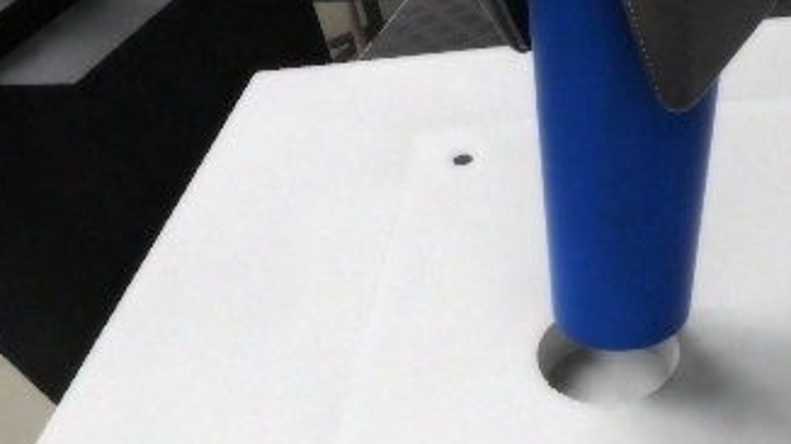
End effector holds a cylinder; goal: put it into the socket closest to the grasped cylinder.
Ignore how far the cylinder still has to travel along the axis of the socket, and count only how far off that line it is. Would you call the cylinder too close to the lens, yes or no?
No
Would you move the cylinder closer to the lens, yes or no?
Yes
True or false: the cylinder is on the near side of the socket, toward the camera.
False
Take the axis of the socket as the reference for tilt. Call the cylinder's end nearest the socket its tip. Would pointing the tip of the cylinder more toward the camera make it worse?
Yes
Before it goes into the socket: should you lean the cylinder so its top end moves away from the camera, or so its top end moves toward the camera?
toward
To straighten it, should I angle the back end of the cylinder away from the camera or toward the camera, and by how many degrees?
Toward the camera, 3 degrees
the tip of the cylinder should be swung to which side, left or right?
right
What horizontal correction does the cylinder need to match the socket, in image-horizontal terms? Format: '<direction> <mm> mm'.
left 1.6 mm
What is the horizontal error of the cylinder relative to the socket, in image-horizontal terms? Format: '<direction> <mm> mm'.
right 1.6 mm
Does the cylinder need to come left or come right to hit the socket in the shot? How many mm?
Left, 1.6 mm
